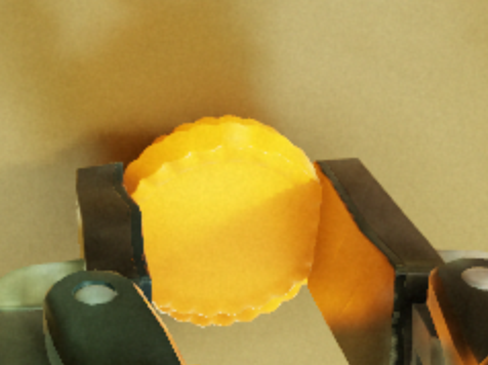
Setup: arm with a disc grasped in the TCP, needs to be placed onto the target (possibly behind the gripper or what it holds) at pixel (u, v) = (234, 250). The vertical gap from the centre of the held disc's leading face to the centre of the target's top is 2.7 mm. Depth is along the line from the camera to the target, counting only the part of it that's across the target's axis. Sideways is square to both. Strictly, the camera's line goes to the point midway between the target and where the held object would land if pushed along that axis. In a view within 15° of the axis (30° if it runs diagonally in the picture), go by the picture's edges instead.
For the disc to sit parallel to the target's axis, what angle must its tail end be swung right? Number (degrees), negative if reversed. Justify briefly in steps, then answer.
Leading end at (214,208)
10 mm back along its center line: (226,252)
If it were straight, that would be at (235,249)
The difference has a component of 8.9 px left
At about 6.98 px/mm, that's 8.9 / 6.98 = 1.3 mm
Its tail end leans asin(1.3 / 10) = 7° that way, so its leading end points right
Final answer: 7
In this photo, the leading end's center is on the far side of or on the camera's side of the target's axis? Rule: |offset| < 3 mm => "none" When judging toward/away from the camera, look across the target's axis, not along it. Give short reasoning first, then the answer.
Leading end at (214,208), target at (234,250)
Gap along the axis ≈ 2.7 mm
Pushed straight on, it lands at (209,197)
Its miss has a component of 58.4 px towards the camera
Scale that way ≈ 4.9 px/mm
Offset = 58.4 / 4.9 = 11.9 mm
Final answer: camera's side
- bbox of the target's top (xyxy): [136, 167, 331, 326]
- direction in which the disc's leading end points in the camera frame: [-0.03, -0.51, 0.86]
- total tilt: 7°
